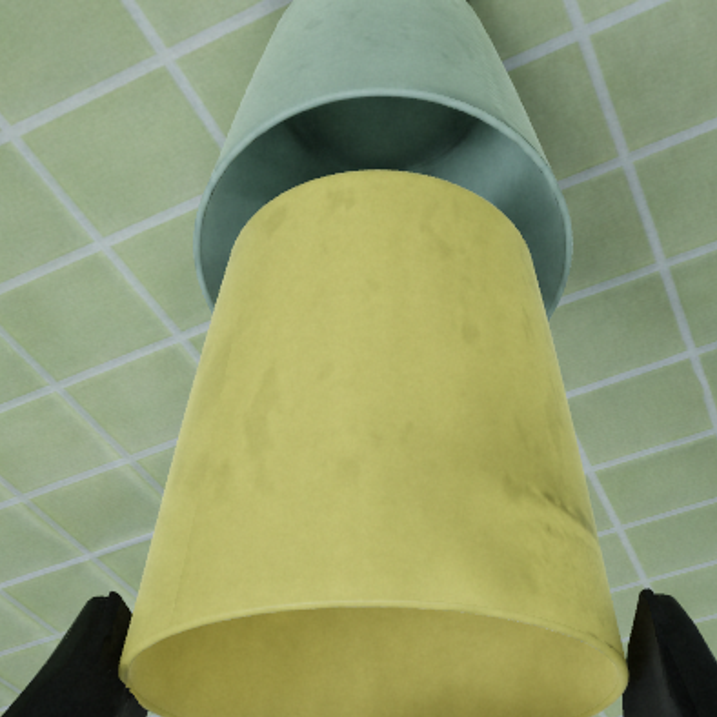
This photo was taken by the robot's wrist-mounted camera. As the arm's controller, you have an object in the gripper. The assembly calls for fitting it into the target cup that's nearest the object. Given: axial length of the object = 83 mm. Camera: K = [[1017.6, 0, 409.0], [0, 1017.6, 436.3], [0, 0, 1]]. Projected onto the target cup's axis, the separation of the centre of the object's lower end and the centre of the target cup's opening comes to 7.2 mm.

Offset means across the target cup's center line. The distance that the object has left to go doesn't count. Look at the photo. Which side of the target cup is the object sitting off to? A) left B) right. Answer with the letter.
A
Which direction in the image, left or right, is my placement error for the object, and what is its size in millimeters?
Left, 1 mm
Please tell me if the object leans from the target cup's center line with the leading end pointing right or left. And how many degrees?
Right, 1°
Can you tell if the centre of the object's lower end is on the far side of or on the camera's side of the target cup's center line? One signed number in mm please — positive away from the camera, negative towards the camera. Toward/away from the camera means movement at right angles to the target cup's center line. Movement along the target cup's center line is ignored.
-5
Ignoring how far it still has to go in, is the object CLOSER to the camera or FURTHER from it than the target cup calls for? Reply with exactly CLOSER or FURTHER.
CLOSER
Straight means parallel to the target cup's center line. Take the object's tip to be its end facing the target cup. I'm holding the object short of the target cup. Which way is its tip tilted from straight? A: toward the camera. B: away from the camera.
A
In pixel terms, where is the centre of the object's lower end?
(380, 267)
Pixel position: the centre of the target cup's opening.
(384, 267)
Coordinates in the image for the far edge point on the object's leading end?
(383, 348)
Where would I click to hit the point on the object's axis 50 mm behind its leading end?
(378, 500)
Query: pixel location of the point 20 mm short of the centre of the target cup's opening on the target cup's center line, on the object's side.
(385, 332)
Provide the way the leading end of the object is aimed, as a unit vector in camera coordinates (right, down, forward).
[-0.01, -0.87, 0.50]
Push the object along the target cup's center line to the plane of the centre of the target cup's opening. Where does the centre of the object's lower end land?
(380, 244)
